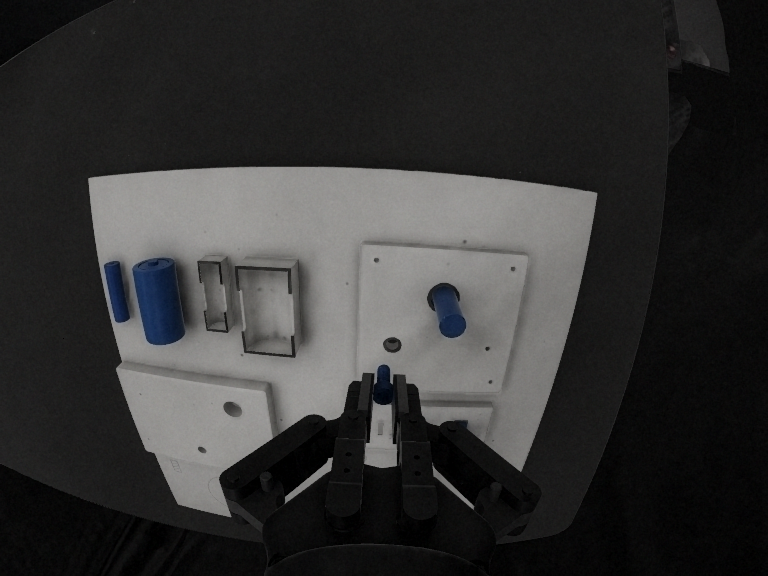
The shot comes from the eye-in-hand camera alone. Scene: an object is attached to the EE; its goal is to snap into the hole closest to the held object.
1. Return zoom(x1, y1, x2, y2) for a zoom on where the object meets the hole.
zoom(330, 310, 440, 420)
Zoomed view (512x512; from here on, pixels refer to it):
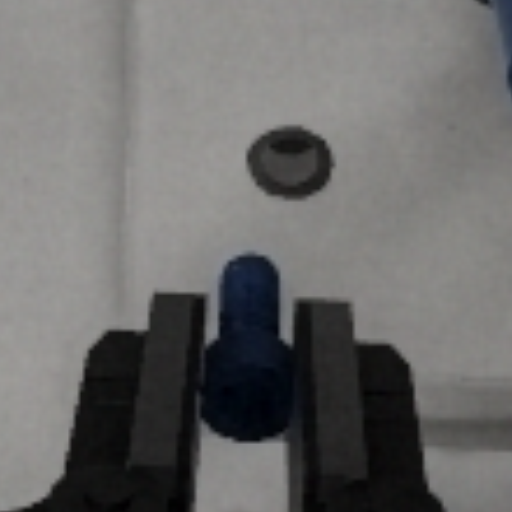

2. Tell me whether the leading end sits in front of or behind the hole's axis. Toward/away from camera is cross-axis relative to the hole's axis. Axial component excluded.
in front

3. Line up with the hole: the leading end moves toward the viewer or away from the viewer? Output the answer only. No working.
away

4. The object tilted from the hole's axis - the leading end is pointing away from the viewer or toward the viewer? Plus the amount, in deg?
0°

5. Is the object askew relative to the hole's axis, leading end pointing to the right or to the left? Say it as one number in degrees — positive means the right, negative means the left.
-1

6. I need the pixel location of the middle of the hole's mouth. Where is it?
(290, 163)

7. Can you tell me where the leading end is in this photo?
(250, 278)

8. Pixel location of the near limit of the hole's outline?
(291, 137)

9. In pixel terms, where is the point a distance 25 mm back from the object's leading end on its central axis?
(248, 390)

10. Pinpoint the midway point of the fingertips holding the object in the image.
(247, 390)

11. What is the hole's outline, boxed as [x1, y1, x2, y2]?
[261, 138, 319, 188]

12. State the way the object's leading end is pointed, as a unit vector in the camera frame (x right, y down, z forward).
[0.01, -0.37, 0.93]

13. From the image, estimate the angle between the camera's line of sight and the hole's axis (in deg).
30°

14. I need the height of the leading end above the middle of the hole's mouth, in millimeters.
33.9 mm

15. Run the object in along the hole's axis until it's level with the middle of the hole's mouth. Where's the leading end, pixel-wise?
(257, 152)

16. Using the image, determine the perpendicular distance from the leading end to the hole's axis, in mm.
5.3 mm
